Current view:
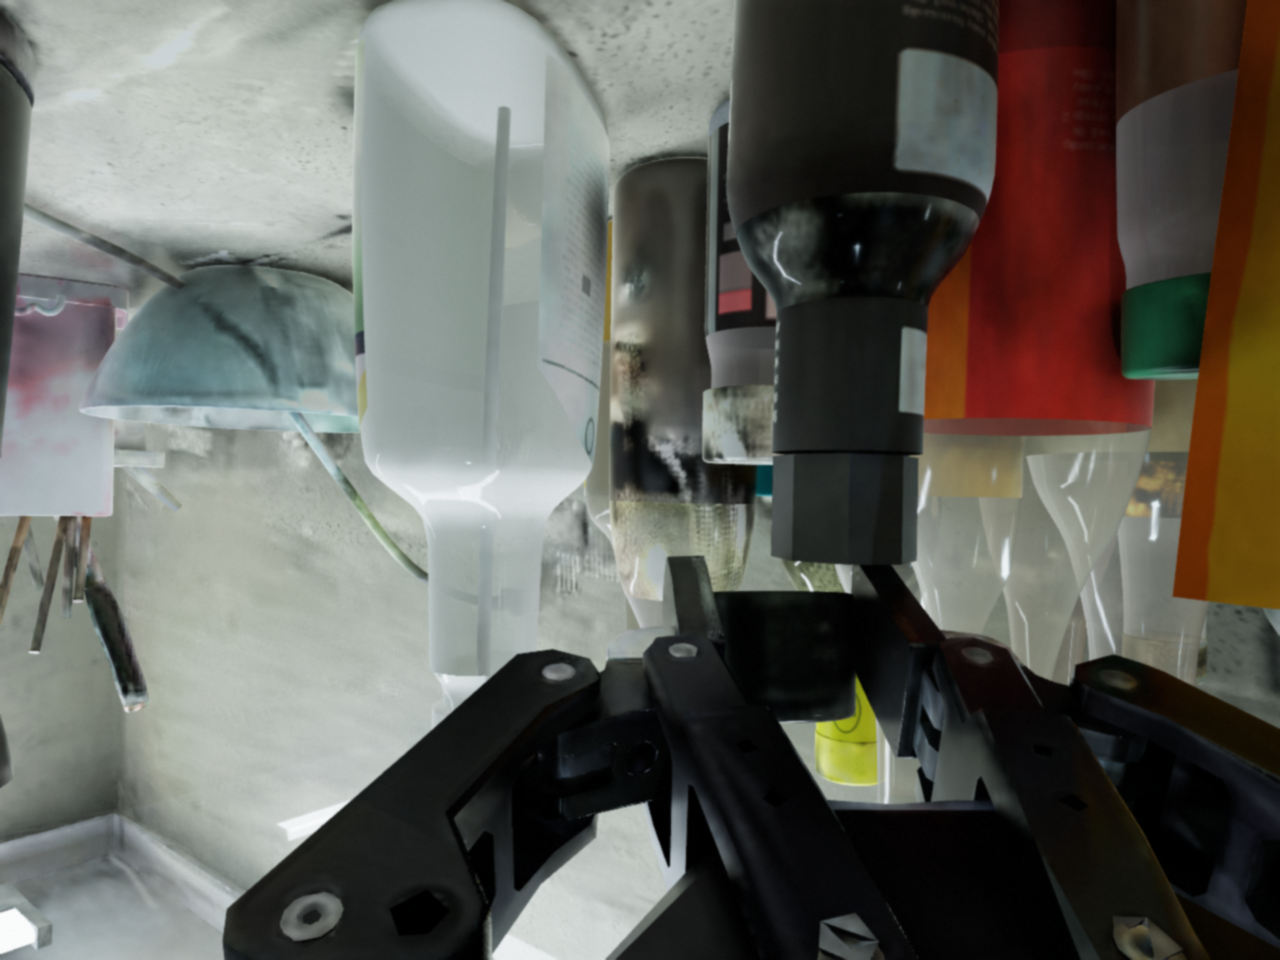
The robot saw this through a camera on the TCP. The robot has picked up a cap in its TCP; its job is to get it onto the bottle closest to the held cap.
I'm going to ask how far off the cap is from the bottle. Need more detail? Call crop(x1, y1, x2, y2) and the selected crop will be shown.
crop(570, 410, 1060, 900)
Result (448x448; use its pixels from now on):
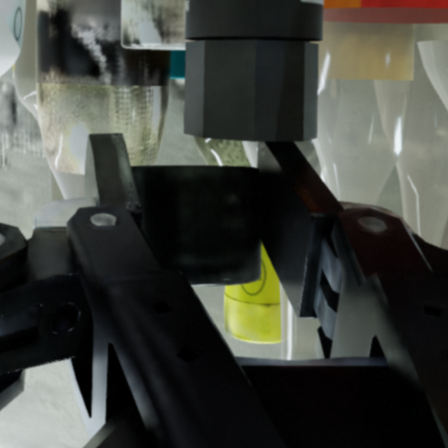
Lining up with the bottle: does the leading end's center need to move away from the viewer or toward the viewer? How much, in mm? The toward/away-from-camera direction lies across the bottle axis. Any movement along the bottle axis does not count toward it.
Unclear from this view: probably between 3.0 mm toward and 7.0 mm away. A closer look or another angle would help.
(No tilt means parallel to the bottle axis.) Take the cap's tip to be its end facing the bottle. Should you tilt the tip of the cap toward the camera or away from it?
toward
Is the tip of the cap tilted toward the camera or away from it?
away
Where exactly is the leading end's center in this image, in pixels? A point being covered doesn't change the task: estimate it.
(184, 167)
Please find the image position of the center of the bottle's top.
(249, 135)
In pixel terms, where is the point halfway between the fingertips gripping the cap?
(186, 177)
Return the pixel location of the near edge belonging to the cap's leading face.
(180, 165)
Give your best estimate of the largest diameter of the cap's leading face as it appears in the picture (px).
148 px
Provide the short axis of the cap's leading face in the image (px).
5 px
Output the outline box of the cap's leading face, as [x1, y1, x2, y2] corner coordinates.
[110, 165, 258, 169]
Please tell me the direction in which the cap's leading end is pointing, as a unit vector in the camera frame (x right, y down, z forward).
[0.00, -0.99, 0.17]
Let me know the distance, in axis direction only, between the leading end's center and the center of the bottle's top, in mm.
7.8 mm
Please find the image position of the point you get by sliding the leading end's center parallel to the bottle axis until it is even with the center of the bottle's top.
(184, 133)
